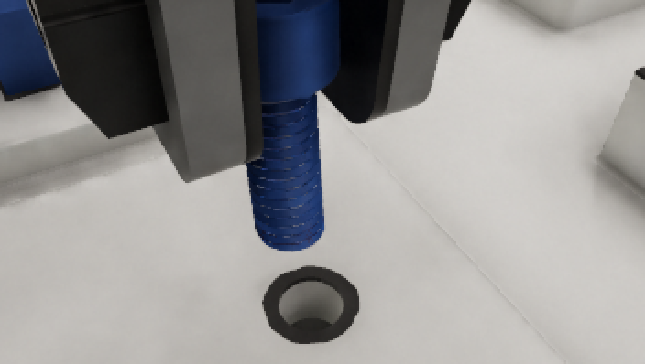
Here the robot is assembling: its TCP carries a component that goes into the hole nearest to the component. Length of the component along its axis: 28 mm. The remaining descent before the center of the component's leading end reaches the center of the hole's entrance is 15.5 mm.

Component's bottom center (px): (290, 227)
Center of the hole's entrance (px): (311, 303)
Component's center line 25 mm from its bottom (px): (273, 24)
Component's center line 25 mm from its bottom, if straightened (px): (282, 37)
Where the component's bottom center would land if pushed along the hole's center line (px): (293, 304)
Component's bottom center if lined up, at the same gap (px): (310, 225)

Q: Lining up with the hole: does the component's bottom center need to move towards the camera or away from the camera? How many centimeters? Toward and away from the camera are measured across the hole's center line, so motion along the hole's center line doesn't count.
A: Away, 0.02 cm

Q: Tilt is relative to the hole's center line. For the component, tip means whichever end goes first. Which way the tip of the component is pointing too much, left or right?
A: It points too much to the right.

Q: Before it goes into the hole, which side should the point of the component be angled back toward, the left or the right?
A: It should be angled back toward the left.

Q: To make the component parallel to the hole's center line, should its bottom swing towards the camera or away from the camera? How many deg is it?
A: Away, 6°

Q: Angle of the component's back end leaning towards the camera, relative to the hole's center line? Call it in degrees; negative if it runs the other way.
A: -6
